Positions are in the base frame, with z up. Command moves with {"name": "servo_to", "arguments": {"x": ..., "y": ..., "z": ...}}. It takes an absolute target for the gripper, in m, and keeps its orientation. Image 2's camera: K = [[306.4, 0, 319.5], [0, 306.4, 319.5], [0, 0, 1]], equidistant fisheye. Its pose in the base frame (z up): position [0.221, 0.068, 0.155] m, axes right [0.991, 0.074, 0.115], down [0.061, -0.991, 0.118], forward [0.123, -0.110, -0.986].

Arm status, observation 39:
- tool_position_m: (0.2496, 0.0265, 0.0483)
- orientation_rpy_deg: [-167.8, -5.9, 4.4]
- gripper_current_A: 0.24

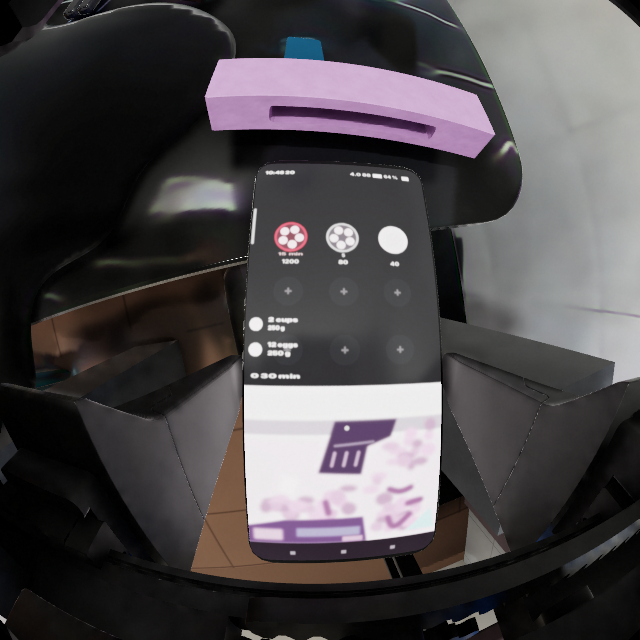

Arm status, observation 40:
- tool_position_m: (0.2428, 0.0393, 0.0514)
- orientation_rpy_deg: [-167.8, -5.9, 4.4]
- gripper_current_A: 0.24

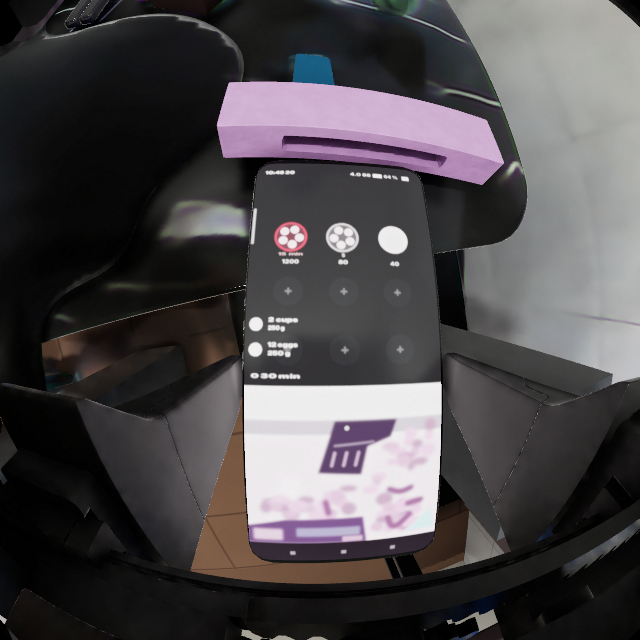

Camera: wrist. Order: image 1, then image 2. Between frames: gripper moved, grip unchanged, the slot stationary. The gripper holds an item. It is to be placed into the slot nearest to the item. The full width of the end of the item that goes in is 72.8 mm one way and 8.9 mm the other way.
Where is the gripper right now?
(0.2428, 0.0393, 0.0514)
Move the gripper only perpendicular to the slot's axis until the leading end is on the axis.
{"name": "servo_to", "arguments": {"x": 0.2537, "y": 0.0424, "z": 0.0593}}
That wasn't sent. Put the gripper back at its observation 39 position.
{"name": "servo_to", "arguments": {"x": 0.2496, "y": 0.0265, "z": 0.0483}}
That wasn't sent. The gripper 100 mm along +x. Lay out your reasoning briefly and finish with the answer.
Now at (0.2428, 0.0393, 0.0514)
Move by (0.1000, 0.0000, 0.0000)
x: 0.2428 + 0.1000 = 0.3428
y: 0.0393 + 0.0000 = 0.0393
z: 0.0514 + 0.0000 = 0.0514
So: {"name": "servo_to", "arguments": {"x": 0.3428, "y": 0.0393, "z": 0.0514}}
